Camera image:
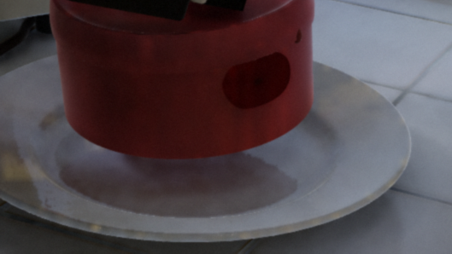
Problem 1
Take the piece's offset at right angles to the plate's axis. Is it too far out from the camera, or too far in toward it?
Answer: Too far out from the camera, 13.4 mm.
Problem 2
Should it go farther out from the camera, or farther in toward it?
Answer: Farther in toward the camera, 13.4 mm.
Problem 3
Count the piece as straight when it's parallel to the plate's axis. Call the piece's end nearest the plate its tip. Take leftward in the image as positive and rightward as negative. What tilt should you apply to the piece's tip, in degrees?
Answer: 4.9°
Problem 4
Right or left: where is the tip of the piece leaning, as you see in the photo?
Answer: right
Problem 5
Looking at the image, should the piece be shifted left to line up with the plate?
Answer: Yes
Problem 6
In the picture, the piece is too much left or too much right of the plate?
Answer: Too much right
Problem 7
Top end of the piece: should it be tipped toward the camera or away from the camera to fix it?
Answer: away
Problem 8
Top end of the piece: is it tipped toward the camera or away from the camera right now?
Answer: toward
